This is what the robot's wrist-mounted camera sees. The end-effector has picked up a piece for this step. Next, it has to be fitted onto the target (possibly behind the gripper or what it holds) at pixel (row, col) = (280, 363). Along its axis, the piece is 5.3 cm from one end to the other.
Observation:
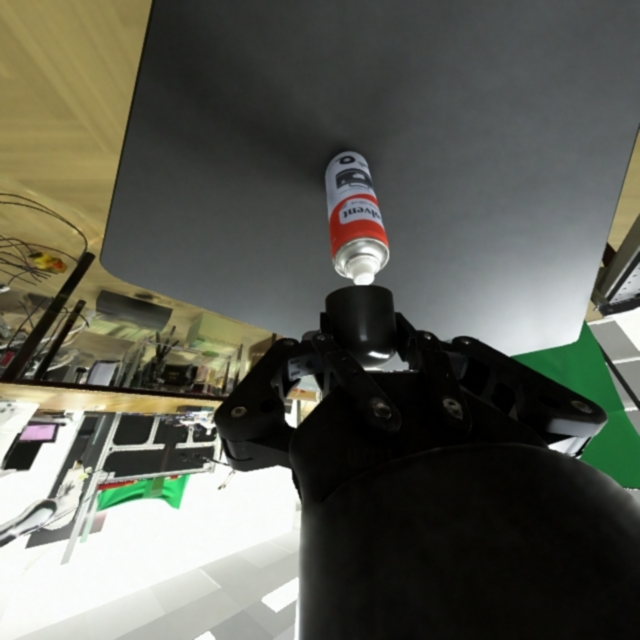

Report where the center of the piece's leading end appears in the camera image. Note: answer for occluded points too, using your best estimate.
x=358, y=299

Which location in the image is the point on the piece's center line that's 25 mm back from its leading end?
x=360, y=330

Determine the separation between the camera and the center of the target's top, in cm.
19.3 cm

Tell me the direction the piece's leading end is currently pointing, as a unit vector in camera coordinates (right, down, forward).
[-0.01, -0.95, 0.30]

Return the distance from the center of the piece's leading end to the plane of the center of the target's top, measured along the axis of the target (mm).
23.1

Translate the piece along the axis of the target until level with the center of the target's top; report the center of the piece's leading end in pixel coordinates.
x=354, y=276

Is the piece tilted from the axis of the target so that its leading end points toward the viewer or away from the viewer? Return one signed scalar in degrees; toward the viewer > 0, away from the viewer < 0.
10

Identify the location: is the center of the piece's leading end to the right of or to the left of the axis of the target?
Left

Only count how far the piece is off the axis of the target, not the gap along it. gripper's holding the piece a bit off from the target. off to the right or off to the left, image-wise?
to the left

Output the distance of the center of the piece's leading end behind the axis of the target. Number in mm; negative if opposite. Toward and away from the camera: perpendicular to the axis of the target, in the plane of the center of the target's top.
-7.3

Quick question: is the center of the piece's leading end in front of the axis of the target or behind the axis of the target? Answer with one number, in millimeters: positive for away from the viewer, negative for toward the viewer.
-7.3

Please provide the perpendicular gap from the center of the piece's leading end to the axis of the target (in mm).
10.1
